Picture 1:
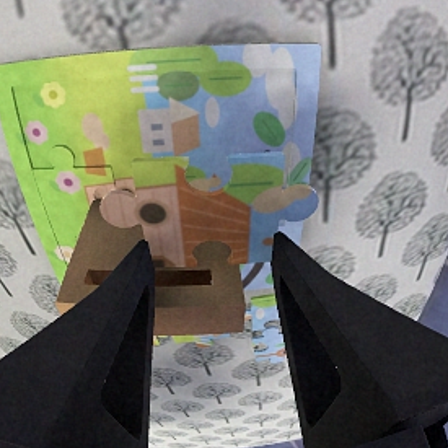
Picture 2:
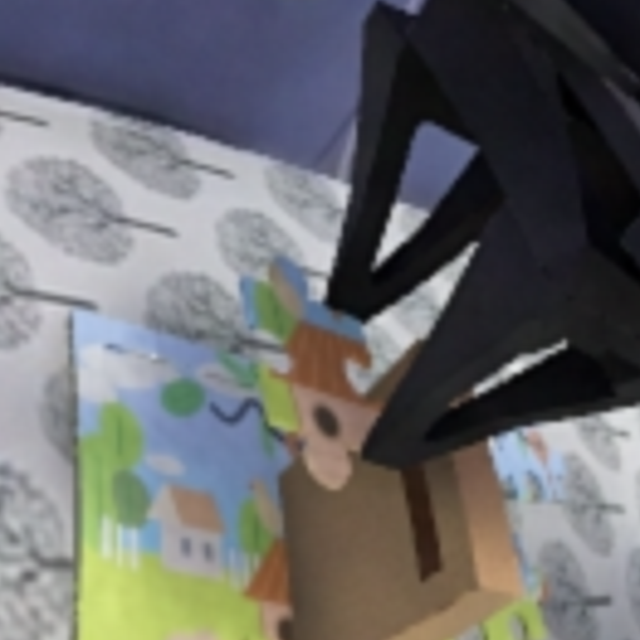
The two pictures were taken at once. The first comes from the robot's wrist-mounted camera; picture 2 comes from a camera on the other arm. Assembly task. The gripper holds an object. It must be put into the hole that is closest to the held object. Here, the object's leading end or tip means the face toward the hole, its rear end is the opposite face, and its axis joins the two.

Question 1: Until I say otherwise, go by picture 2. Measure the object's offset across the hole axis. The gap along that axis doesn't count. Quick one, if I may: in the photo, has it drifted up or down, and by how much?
Up, 19.4 mm

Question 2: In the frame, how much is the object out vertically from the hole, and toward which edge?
19.4 mm, toward the top edge

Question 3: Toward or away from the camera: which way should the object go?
Toward the camera

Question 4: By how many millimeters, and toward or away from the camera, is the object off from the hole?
14.5 mm away from the camera.
